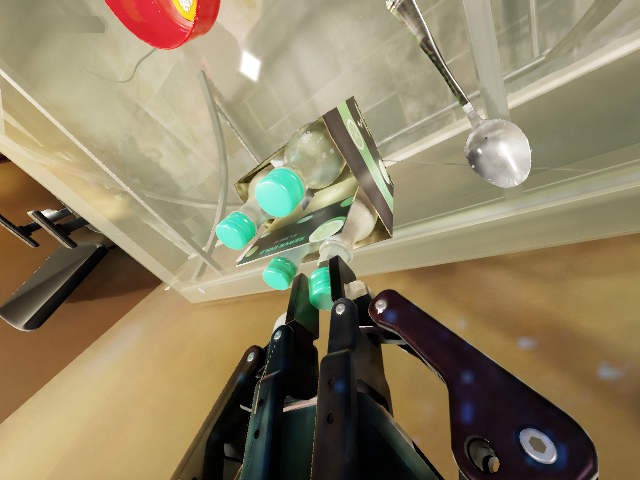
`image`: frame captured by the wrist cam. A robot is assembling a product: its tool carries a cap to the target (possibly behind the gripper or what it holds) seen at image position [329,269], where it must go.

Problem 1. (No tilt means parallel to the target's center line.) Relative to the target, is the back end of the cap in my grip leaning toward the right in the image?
Yes
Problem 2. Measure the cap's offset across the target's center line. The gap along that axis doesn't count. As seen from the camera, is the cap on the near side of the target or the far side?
far
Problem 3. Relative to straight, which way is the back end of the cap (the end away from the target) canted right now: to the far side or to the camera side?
Camera side
